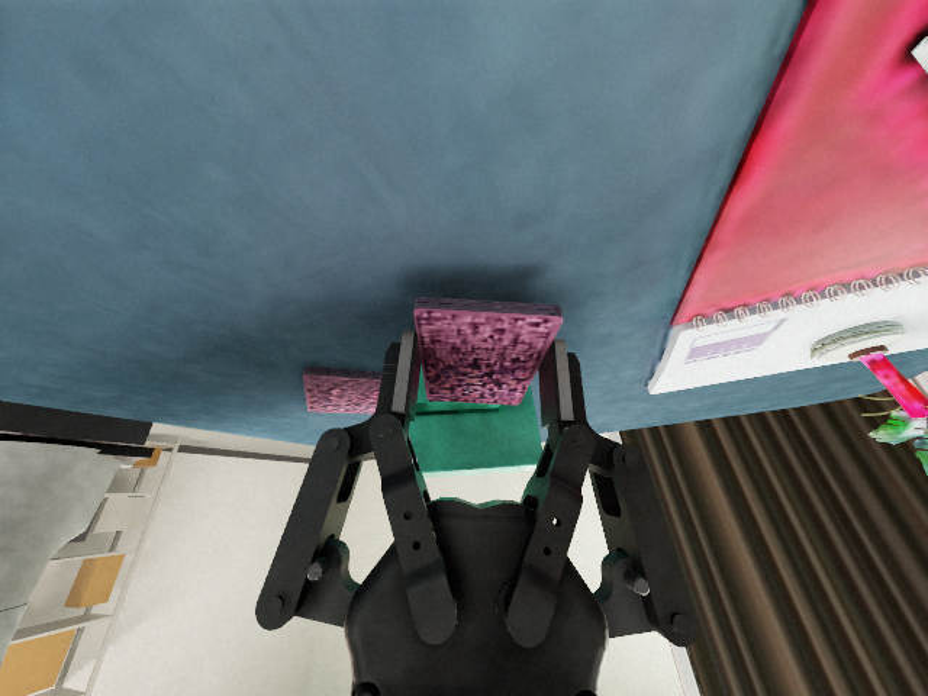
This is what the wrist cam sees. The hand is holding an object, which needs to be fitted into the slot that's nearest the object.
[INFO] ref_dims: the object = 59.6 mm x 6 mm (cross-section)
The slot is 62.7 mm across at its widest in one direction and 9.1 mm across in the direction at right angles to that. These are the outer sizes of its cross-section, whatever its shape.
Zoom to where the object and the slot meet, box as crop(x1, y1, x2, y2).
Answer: crop(370, 250, 600, 480)
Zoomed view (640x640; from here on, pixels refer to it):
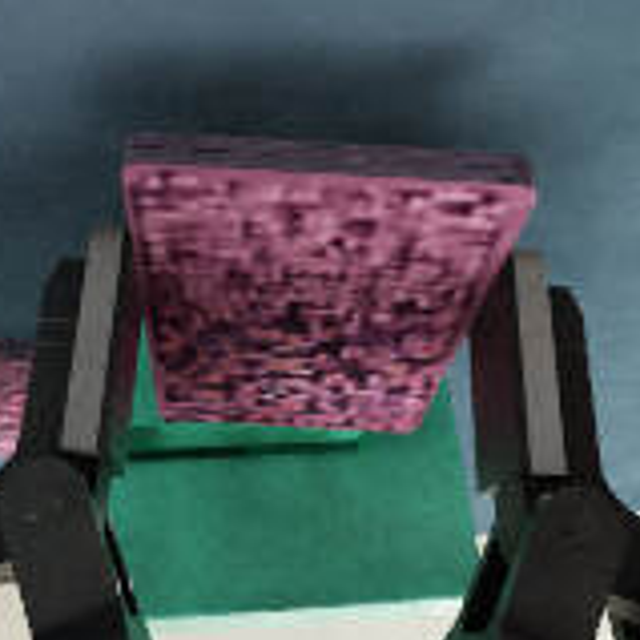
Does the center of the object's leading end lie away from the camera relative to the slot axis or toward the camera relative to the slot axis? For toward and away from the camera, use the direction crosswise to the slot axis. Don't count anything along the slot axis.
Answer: Away
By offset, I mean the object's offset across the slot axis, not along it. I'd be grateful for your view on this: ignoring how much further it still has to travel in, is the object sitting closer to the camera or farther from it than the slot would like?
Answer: farther
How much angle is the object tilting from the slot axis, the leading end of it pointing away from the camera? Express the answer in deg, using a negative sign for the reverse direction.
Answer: -4.3
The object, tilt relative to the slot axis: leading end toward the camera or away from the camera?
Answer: Toward
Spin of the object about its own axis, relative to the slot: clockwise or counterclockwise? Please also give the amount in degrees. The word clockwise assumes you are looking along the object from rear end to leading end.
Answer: Clockwise, 6.7 degrees
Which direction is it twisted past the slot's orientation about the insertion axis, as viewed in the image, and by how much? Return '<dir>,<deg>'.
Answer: clockwise,6.7
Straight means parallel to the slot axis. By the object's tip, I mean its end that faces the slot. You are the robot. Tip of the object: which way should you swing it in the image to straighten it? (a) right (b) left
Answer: b
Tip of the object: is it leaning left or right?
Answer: Right.
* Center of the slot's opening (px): (250, 438)
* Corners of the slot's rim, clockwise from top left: (120, 426), (373, 415), (378, 450), (120, 463)
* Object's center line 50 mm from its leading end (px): (306, 304)
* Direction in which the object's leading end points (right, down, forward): [-0.04, 0.55, 0.84]
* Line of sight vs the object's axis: 23.8 degrees
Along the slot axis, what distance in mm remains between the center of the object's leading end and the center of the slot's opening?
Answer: Hard to tell at this size: about 2 to 23 mm. A closer look would settle it.
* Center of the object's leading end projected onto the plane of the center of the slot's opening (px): (281, 430)
